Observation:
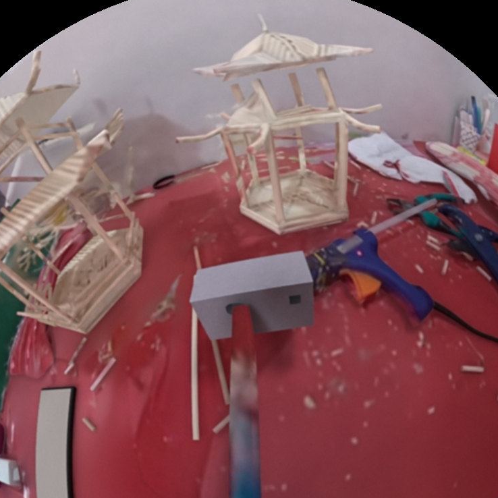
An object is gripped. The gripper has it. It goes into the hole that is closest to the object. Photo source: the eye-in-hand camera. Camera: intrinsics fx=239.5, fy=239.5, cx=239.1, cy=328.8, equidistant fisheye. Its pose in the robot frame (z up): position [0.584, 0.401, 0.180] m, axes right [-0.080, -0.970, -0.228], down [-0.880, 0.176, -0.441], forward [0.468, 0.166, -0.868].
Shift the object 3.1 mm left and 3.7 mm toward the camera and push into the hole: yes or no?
No. That move goes the wrong way. Tilt the object's tail end 3 deg left and 5 deg toward the camera, pivoting on its leading end. Move the object 3.1 mm left and 3.7 mm away from the camera. Then slide it straight in.
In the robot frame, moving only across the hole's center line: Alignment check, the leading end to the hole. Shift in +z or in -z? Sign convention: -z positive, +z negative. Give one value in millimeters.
2.7
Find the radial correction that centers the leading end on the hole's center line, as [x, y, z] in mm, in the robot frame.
[-0.5, 3.9, -2.7]
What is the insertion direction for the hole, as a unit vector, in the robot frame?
[0.97, -0.04, -0.22]
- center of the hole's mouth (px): [235, 308]
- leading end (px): [241, 309]
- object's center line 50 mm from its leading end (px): [245, 396]
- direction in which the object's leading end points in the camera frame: [-0.03, -0.82, 0.57]
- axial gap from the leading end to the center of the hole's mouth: 4.2 mm
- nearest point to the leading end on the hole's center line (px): [235, 314]
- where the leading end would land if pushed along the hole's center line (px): [241, 304]
